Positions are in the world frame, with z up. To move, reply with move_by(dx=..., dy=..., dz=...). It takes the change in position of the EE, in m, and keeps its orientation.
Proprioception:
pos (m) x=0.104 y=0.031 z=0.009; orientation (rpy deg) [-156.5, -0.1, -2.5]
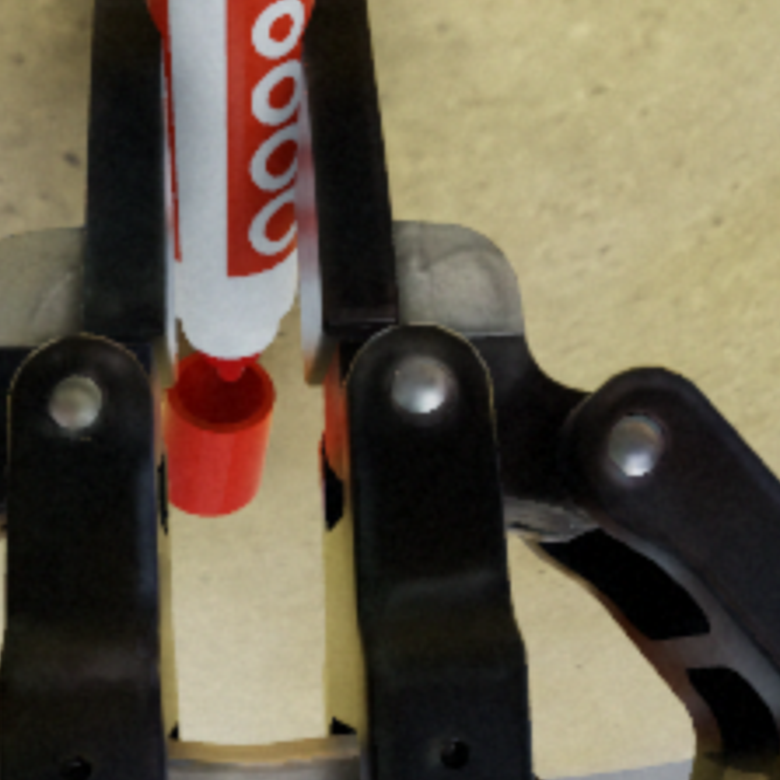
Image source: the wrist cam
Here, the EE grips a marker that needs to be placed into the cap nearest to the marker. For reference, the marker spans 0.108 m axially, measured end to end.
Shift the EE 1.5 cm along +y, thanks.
move_by(dx=0.000, dy=0.015, dz=0.000)
